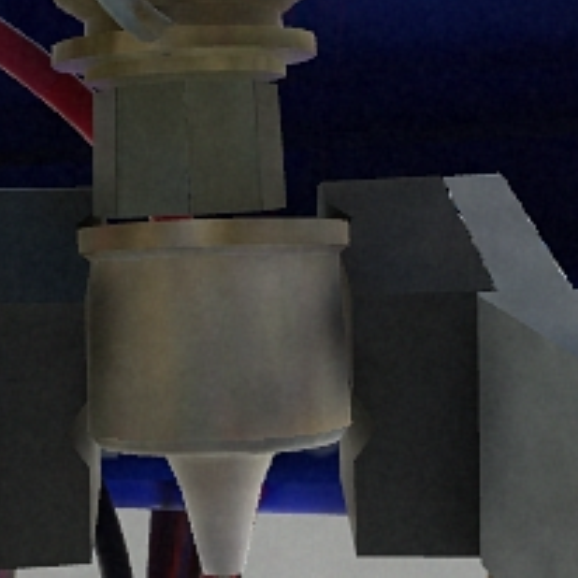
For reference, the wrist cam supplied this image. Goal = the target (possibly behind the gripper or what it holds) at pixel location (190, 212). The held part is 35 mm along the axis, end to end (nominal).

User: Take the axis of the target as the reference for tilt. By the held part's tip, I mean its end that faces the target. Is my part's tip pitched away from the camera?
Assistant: Yes.

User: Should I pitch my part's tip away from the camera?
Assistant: No.

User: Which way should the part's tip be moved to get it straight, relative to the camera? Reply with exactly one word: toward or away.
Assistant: toward

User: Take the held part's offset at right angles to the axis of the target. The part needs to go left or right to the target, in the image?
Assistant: Left

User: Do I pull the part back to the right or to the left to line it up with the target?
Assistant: left

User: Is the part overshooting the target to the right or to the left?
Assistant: right
